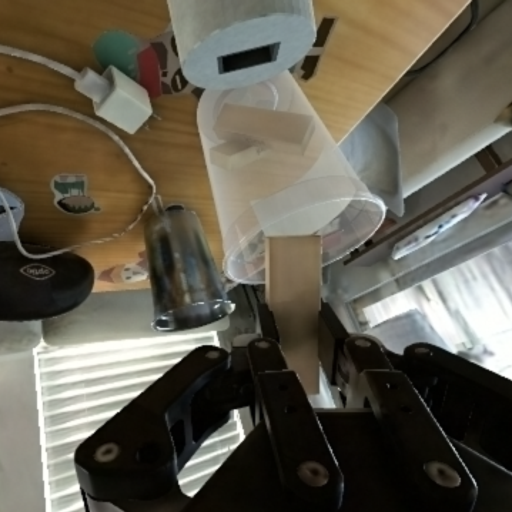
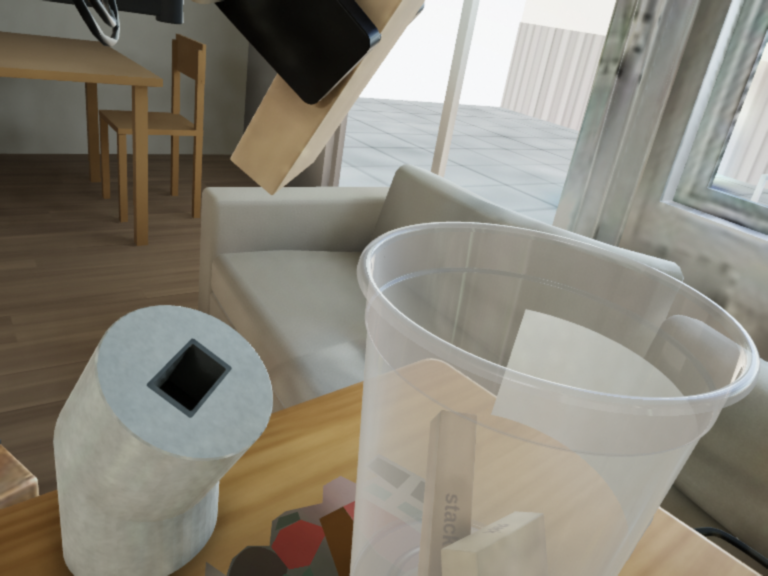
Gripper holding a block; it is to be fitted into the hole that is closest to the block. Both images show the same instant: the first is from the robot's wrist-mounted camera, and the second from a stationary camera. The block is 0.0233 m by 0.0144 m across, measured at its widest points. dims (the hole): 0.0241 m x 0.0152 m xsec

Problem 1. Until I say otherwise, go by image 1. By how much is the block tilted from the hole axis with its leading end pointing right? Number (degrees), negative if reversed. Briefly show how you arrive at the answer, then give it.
Leading end at x=291, y=235
50 mm back along its center line: x=292, y=340
If it were straight, that would be at x=310, y=339
The difference has a component of 17.6 px left
At about 2.12 px/mm, that's 17.6 / 2.12 = 8.3 mm
Its rear end leans asin(8.3 / 50) = 10° that way, so its leading end points right
Final answer: 10

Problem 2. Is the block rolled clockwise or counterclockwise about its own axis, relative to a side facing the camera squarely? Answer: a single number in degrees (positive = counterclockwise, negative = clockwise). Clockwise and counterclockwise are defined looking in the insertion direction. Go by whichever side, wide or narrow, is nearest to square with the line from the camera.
-12

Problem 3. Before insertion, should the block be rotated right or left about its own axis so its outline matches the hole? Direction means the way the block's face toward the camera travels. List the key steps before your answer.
Across its leading end, its midline runs from x=266, y=237 to x=317, y=234
Matched to the hole, that would run from x=266, y=236 to x=317, y=234
So it's rolled about 2° right
Final answer: left

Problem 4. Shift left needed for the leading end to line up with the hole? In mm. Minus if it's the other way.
5.5

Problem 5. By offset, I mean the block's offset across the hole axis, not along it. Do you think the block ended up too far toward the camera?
Yes

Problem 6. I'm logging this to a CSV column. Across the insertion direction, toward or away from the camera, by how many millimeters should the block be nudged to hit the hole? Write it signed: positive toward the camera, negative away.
-15.9
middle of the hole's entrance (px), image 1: x=248, y=59
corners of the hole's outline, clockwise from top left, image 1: x=222, y=57, x=275, y=44, x=271, y=60, x=223, y=72
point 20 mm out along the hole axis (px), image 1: x=256, y=104
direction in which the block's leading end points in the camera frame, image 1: [-0.04, -0.98, -0.18]
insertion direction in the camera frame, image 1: [-0.20, -0.97, -0.15]
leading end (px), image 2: x=273, y=161
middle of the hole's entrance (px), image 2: x=191, y=376
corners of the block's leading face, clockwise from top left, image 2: x=228, y=159, x=275, y=128, x=313, y=162, x=271, y=197
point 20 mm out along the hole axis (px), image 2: x=216, y=341
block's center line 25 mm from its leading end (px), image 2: x=316, y=93
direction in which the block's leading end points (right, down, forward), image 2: [-0.54, 0.53, 0.65]
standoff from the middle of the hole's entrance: 83.6 mm
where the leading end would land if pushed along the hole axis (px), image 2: x=157, y=341
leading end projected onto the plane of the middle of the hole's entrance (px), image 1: x=257, y=37
